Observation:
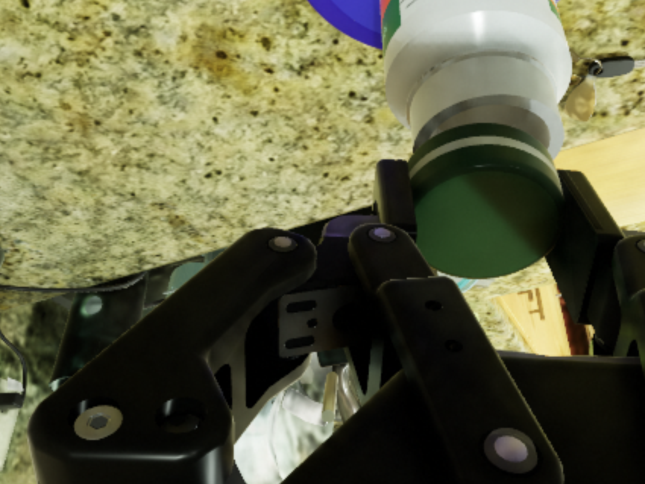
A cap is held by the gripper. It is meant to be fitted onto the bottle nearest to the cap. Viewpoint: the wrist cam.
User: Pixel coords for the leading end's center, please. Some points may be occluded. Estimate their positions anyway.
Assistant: x=477, y=185
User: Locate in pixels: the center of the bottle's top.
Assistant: x=487, y=147
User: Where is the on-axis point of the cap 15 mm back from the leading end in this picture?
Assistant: x=483, y=227
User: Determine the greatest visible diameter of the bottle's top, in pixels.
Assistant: 153 px
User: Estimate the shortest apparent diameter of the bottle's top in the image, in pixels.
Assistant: 94 px
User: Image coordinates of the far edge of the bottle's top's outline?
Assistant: x=493, y=190
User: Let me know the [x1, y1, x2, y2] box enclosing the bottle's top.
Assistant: [412, 94, 564, 191]
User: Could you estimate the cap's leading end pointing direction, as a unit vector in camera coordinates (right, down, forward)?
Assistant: [0.05, -0.66, 0.75]
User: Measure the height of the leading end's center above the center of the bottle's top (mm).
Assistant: 9.3 mm
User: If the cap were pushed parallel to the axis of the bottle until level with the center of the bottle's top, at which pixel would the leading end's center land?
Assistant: x=473, y=156
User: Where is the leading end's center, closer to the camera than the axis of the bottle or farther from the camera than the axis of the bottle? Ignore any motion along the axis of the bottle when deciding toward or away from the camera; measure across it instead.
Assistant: Farther
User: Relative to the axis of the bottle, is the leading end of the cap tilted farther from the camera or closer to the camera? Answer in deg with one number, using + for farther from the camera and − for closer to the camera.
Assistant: 13
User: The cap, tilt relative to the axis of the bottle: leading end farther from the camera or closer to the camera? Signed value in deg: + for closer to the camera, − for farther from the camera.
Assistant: -13
